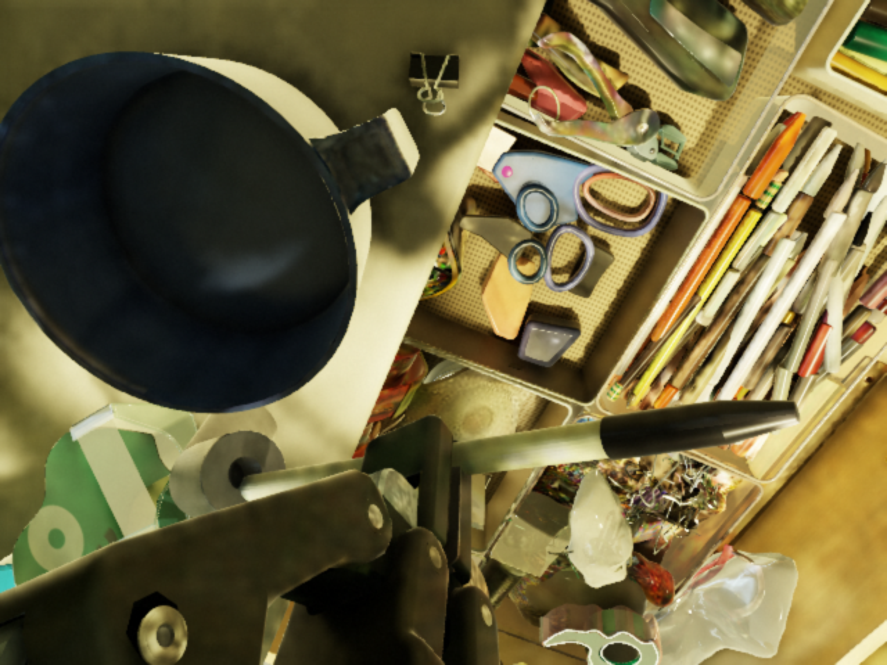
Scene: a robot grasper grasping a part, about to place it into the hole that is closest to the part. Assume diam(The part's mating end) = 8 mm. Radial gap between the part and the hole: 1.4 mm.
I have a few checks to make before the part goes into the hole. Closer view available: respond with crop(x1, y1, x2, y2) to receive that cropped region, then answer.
crop(170, 400, 310, 540)
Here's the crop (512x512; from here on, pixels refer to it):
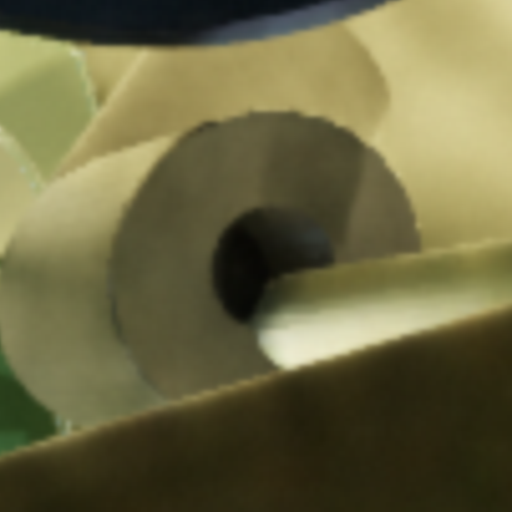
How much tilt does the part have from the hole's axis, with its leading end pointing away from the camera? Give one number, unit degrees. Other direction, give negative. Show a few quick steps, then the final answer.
Leading end at (293, 321)
20 mm back along its center line: (450, 299)
If it were straight, that would be at (382, 310)
The difference has a component of 73.6 px farther from the camera
At about 12.2 px/mm, that's 73.6 / 12.2 = 6.0 mm
Its tail end leans asin(6.0 / 20) = 17° that way, so its leading end points closer to the camera
Answer: -17
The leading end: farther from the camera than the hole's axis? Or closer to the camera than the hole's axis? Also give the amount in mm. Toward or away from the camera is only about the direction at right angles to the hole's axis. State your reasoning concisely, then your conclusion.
Leading end at (293, 321), hole at (273, 267)
Gap along the axis ≈ 3.5 mm
Pushed straight in, it lands at (278, 323)
Its miss has a component of 0.4 px farther from the camera
Scale that way ≈ 11.6 px/mm
Offset = 0.4 / 11.6 = 0.0 mm
Answer: 0.0 mm
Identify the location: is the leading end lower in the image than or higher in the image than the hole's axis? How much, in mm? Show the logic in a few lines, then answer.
Leading end at (293, 321), hole at (273, 267)
Gap along the axis ≈ 3.5 mm
Pushed straight in, it lands at (278, 323)
Its miss has a component of 56.2 px down in the image
Scale that way ≈ 11.86 px/mm
Offset = 56.2 / 11.86 = 4.7 mm
Answer: 4.7 mm lower
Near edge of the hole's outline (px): (210, 275)
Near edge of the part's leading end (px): (252, 327)
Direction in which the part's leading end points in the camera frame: [-0.80, 0.23, 0.56]
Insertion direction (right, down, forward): [-0.58, 0.23, 0.78]
